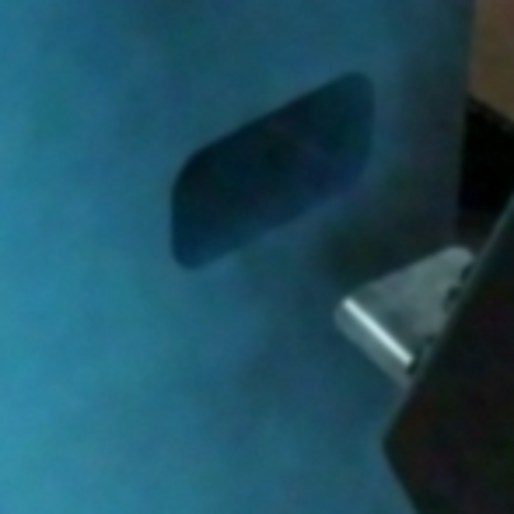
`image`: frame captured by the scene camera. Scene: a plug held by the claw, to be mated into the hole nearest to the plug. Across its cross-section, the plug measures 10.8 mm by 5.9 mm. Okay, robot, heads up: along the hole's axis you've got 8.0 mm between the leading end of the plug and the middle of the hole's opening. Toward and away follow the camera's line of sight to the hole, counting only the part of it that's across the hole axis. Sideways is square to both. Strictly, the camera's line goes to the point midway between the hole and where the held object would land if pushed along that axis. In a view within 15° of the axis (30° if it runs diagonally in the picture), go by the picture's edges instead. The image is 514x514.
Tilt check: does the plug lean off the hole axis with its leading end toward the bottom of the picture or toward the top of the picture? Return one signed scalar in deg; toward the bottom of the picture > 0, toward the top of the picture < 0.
-7

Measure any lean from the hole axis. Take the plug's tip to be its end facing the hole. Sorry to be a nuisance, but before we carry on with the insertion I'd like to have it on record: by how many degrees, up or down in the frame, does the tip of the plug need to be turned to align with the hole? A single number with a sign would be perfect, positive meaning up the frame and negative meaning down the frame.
-7°

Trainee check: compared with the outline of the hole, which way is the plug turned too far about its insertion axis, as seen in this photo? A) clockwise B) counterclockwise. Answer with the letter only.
A

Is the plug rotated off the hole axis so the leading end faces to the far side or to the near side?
Near side

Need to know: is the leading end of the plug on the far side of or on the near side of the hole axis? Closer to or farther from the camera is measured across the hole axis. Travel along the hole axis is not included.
Far side

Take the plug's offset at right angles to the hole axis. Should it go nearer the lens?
Yes
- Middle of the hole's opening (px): (273, 171)
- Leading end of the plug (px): (396, 282)
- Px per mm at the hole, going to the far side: 12.1
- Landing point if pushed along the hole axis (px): (275, 201)
